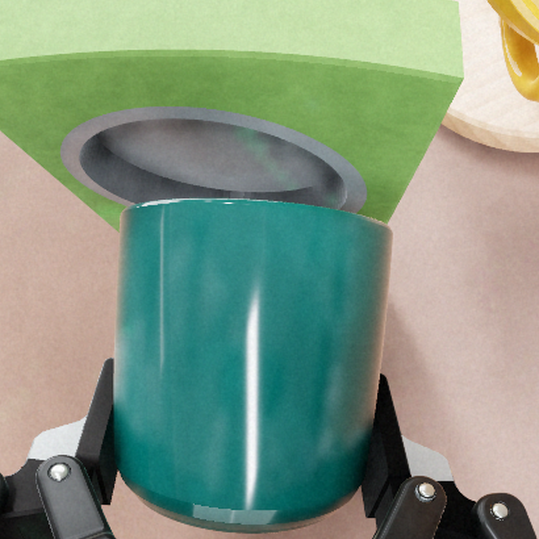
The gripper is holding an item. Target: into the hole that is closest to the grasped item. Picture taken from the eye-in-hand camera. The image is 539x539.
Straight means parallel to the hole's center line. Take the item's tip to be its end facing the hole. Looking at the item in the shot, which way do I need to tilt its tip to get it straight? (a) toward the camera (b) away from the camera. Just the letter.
b
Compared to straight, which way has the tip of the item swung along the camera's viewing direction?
Toward the camera
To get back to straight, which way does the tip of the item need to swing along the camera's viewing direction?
Away from the camera
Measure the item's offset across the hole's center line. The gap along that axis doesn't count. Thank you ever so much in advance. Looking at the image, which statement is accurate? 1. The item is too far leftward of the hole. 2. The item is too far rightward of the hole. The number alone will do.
2
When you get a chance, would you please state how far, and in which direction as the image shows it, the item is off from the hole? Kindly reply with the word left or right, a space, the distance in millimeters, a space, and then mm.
right 14.0 mm
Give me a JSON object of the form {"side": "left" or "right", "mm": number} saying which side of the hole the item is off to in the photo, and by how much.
{"side": "right", "mm": 14.0}
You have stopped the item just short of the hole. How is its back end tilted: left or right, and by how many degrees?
Right, 5°
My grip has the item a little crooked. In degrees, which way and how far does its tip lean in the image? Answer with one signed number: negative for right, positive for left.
5°
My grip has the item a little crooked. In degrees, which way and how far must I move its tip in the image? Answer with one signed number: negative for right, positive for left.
-5°
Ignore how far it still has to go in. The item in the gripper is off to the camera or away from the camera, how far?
To the camera, 6.4 mm.
